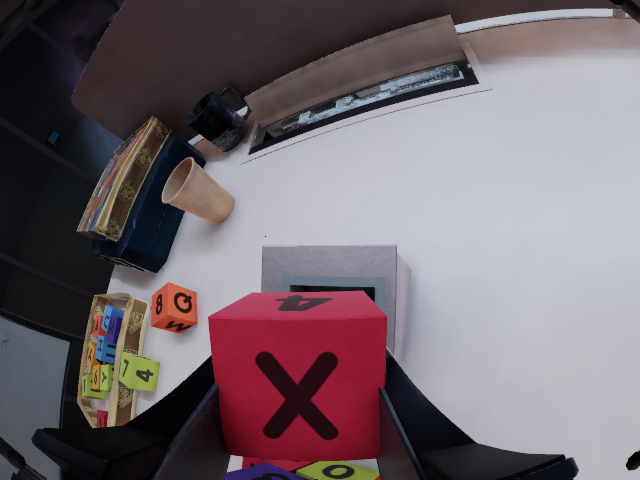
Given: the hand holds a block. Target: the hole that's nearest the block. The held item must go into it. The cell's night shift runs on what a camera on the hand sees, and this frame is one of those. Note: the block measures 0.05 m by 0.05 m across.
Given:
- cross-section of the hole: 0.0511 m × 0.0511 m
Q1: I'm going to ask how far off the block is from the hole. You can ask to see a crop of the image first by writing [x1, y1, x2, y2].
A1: [170, 220, 420, 470]
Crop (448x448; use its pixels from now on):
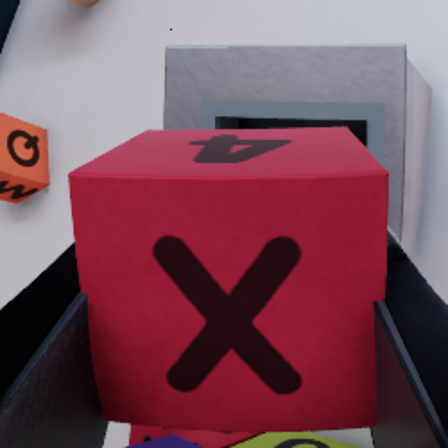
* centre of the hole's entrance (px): [287, 195]
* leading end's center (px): [248, 225]
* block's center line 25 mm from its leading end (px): [241, 263]
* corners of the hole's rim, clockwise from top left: [215, 116], [367, 120], [361, 273], [213, 260]
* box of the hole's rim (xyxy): [213, 116, 367, 273]
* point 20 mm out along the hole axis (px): [272, 207]
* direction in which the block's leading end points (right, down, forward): [0.02, 0.04, 1.00]
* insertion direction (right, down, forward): [0.25, 0.12, 0.96]
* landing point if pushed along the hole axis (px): [285, 196]
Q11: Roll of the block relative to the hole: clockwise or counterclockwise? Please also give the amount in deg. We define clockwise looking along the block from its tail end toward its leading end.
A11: 2° counterclockwise
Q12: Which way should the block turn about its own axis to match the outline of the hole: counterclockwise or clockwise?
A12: clockwise
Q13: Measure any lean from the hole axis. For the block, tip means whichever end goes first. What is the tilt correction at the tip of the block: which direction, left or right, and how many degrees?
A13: Right, 13°
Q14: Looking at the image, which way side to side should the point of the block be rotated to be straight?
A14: Right
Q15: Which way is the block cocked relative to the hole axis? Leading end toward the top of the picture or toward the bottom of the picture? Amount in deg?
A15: 5° up
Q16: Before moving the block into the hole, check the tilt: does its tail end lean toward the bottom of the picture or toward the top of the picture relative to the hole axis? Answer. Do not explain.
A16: down
